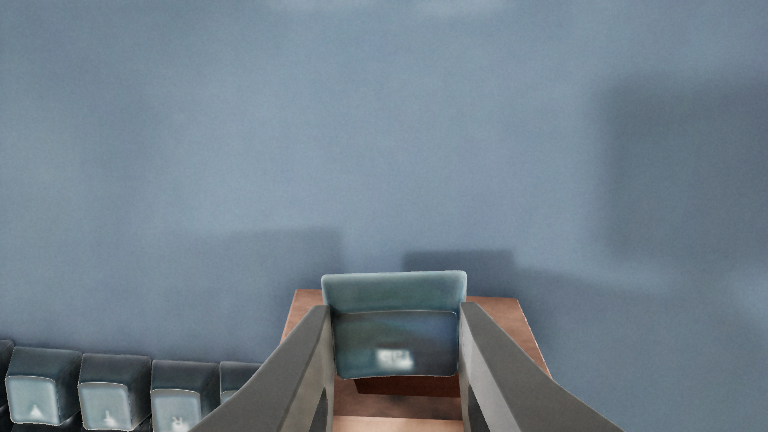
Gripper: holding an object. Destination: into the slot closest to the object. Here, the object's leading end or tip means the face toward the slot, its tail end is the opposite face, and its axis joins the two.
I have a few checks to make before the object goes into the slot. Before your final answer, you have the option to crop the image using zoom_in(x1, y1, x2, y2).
zoom_in(220, 92, 560, 432)
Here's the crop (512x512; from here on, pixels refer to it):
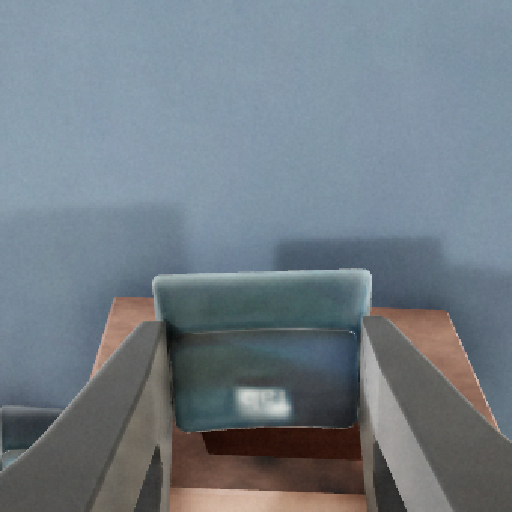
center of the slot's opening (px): (301, 429)
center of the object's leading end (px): (265, 410)
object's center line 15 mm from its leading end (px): (262, 309)
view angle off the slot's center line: 56°
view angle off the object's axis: 54°
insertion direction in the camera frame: [-0.05, 0.94, 0.34]
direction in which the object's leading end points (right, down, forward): [0.03, 0.92, 0.38]
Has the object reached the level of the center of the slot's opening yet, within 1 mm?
no
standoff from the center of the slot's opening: 5 mm
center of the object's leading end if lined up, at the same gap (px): (303, 398)
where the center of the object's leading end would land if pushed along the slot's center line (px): (263, 442)
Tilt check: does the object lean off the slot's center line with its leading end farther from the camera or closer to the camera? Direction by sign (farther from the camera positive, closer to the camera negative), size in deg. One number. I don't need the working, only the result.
+3
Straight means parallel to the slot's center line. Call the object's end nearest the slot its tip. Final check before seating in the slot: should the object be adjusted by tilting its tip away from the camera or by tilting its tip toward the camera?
It should be adjusted by tilting its tip 3° toward the camera.
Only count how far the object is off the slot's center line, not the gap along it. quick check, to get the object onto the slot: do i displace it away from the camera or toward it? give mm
away from the camera, 4 mm
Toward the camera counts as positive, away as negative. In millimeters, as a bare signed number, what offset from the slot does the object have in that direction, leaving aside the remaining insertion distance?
4
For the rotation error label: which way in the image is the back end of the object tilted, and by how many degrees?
Left, 4°
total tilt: 5°
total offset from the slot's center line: 6 mm
